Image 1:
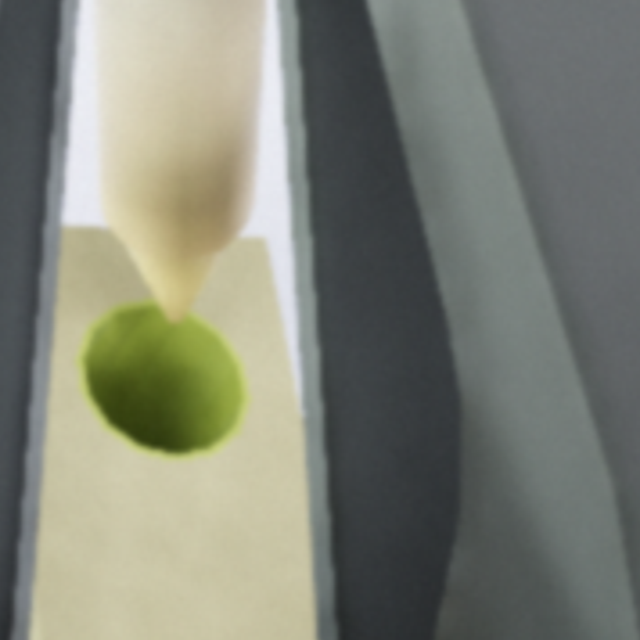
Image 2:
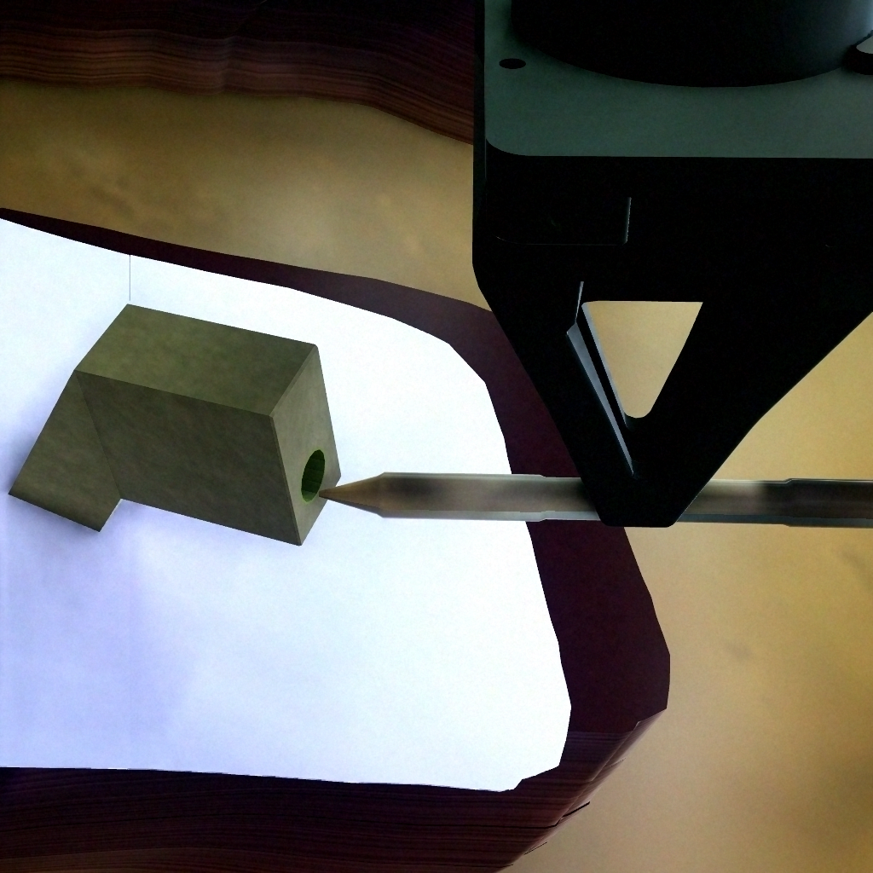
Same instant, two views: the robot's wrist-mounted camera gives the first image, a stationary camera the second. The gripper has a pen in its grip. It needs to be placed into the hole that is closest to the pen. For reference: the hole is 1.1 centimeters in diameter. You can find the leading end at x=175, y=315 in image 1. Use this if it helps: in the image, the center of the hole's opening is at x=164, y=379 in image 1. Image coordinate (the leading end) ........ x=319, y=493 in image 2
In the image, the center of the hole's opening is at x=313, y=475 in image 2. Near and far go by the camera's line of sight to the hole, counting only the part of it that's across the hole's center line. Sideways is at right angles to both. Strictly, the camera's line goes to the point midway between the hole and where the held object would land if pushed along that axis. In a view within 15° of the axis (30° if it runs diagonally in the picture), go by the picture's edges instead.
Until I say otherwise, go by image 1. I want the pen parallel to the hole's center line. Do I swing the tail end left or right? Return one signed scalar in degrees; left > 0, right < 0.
-18

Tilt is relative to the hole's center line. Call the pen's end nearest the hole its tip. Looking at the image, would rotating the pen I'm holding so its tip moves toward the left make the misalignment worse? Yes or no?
No

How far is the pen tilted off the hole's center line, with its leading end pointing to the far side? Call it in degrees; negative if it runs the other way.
10

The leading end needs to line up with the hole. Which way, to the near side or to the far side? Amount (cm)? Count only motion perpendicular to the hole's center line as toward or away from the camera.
near side, 0.38 cm

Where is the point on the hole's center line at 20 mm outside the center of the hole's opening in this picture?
x=283, y=214

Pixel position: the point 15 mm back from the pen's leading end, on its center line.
x=177, y=179

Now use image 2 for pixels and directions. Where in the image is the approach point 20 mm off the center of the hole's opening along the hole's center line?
x=403, y=498

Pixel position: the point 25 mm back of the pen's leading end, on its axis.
x=440, y=496

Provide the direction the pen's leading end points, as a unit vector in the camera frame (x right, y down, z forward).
[-1.00, -0.02, 0.01]

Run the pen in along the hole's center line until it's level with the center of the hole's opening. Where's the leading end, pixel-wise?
x=313, y=492

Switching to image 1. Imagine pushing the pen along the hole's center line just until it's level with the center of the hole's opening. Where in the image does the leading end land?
x=169, y=324

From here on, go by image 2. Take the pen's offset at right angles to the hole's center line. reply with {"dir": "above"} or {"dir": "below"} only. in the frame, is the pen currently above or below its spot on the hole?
{"dir": "below"}

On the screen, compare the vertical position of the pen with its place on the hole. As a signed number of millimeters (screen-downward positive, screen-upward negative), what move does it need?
-3.3 mm
